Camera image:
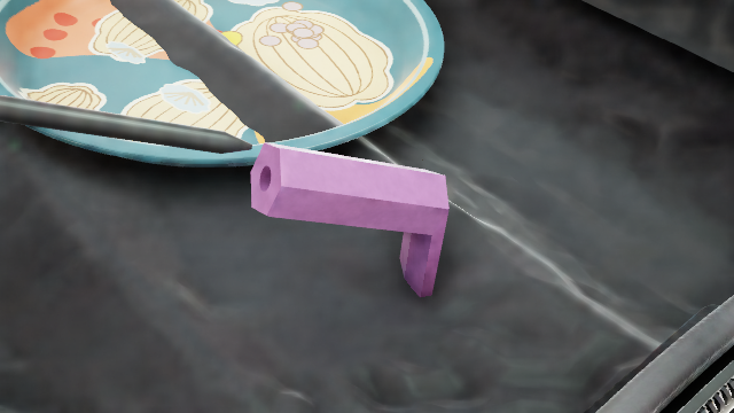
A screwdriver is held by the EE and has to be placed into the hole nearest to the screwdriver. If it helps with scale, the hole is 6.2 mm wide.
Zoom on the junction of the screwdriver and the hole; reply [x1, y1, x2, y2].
[110, 70, 280, 240]
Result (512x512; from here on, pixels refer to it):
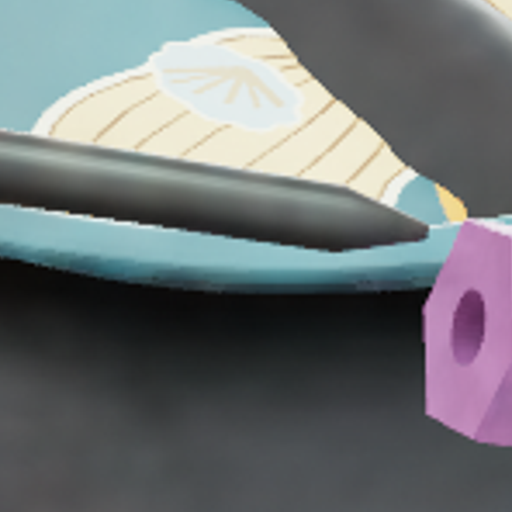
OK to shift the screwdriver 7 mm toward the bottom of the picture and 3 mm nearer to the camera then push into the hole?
No. Swing the screwdriver's rear end 4.7° nearer to the camera, pivoting on its leading end. Then make that move, and slide it straight in.
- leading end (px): (425, 232)
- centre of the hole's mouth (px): (468, 327)
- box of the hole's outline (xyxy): [451, 288, 485, 367]
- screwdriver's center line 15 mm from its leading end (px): (236, 202)
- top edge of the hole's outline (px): (474, 288)
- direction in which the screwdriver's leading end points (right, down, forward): [0.88, 0.11, 0.46]
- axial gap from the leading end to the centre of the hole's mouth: 3 mm
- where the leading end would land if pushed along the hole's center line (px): (464, 238)
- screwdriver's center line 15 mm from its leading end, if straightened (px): (240, 201)
